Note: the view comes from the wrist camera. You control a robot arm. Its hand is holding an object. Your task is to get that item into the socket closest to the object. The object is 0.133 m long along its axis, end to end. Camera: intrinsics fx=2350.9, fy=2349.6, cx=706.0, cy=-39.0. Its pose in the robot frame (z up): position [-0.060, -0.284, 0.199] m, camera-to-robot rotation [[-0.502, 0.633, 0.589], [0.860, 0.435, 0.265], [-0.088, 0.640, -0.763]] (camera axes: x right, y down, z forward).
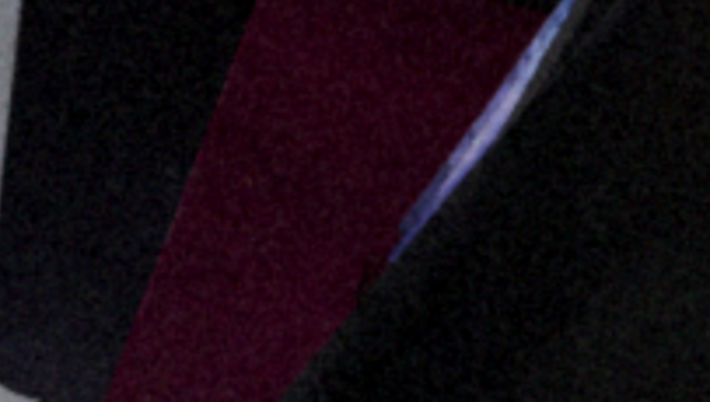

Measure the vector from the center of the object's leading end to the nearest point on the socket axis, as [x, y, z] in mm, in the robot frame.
[-0.1, 0.4, 3.3]

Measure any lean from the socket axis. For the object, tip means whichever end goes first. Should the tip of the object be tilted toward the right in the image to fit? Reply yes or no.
yes

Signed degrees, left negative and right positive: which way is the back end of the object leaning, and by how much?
+14°

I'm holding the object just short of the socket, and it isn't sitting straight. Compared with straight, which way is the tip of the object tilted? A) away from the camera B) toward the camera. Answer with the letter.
A

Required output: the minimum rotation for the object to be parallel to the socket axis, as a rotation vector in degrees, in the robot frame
[2, -10, 14]

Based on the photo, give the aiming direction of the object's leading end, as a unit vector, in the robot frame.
[0.99, -0.01, -0.17]

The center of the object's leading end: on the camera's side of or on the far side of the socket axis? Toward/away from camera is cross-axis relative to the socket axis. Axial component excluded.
far side

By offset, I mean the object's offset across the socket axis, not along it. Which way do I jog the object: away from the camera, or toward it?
toward

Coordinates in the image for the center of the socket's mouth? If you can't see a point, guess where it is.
(389, 285)

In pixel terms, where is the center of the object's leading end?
(396, 242)

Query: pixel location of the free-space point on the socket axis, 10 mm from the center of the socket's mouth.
(411, 217)

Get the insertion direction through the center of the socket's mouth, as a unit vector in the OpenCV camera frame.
[-0.29, 0.72, 0.63]

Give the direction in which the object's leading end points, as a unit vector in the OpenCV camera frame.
[-0.49, 0.51, 0.71]

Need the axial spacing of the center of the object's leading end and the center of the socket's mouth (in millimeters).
2.4

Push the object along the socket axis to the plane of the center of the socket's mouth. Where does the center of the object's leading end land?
(391, 258)
